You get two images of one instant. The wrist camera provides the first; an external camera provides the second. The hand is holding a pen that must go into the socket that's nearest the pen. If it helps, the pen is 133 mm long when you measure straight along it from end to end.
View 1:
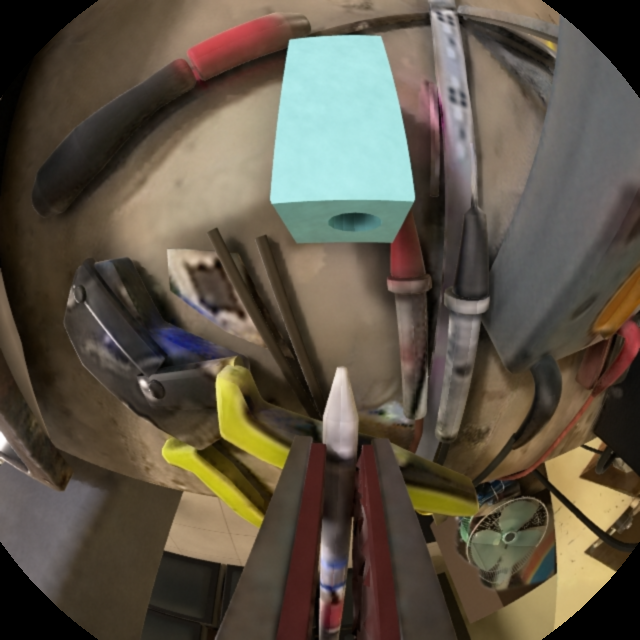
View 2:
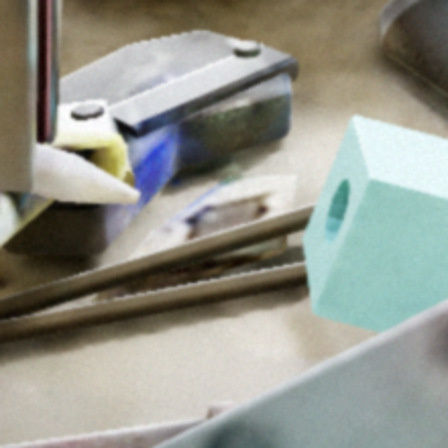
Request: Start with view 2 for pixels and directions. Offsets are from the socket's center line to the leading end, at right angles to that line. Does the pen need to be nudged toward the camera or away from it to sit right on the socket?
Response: Toward it

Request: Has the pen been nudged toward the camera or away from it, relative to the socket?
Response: Away from it

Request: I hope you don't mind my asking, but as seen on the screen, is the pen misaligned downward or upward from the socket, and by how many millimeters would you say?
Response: Downward, 5.5 mm

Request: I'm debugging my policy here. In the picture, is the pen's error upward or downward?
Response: Downward

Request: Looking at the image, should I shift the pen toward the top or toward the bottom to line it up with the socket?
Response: Shift it toward the top of the image.
